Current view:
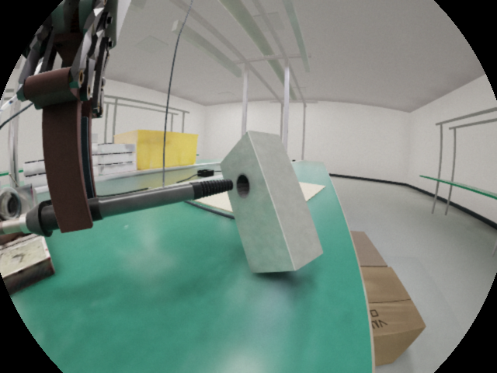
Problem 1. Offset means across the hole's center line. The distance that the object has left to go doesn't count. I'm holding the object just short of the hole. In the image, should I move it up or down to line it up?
down

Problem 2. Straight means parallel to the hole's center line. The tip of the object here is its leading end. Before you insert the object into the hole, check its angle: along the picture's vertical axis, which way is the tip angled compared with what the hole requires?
Up

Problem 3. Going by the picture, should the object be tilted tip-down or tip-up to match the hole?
tip-down
